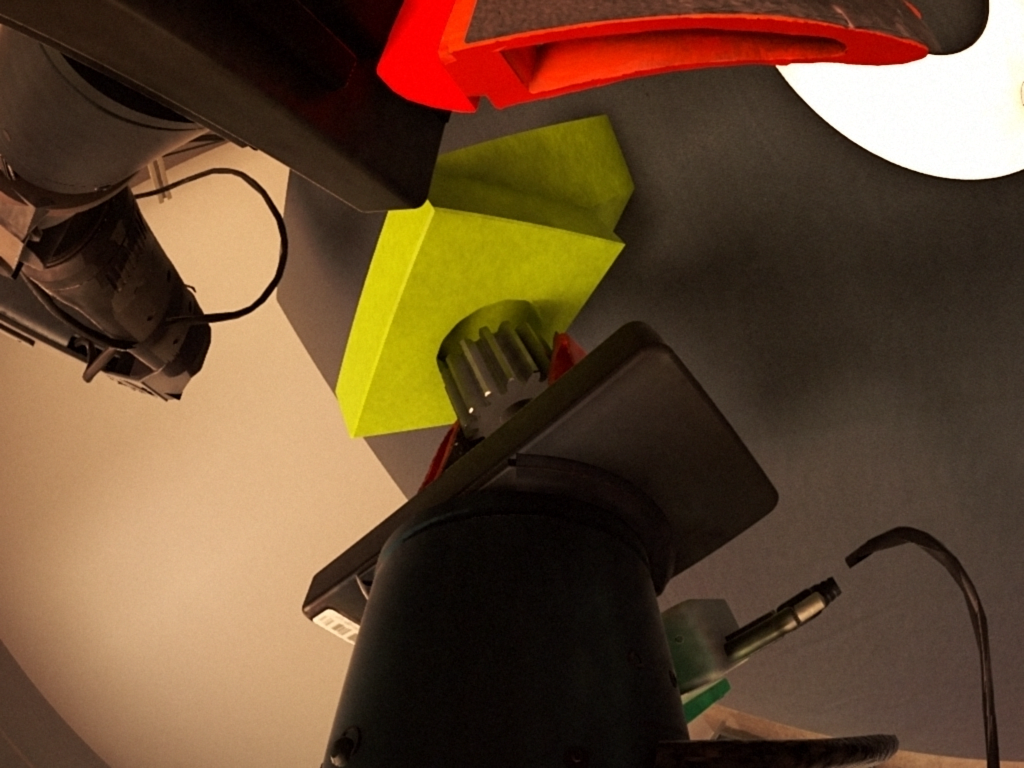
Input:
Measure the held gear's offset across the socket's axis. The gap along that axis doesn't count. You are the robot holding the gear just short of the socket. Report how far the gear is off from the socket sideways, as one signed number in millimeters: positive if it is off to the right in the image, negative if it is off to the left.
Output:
-2.9 mm

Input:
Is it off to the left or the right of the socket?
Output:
left

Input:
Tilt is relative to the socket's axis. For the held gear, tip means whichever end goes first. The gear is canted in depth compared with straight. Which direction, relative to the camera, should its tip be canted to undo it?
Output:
Toward the camera

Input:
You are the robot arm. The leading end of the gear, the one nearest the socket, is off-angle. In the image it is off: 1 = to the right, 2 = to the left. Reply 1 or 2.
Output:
1

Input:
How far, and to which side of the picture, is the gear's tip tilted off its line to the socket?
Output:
2° to the right

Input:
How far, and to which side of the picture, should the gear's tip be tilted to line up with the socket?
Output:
2° to the left
